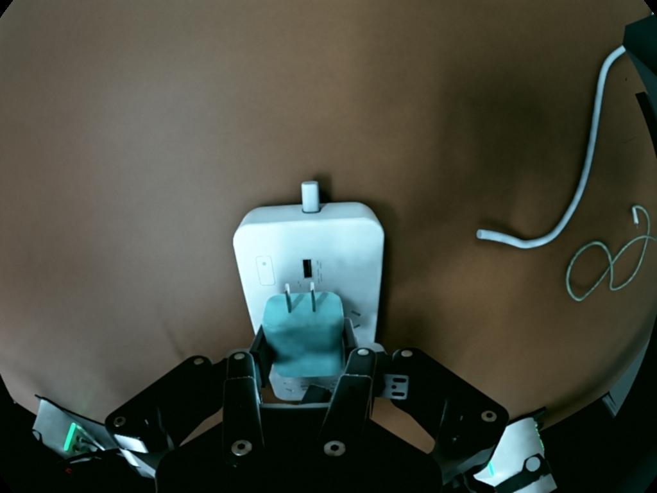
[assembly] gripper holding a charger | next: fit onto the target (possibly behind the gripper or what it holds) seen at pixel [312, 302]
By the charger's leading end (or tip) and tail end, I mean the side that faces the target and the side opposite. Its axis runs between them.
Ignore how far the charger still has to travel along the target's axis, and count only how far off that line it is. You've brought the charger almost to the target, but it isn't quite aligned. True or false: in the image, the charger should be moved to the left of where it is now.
False

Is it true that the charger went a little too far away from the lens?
Yes

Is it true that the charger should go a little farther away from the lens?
No
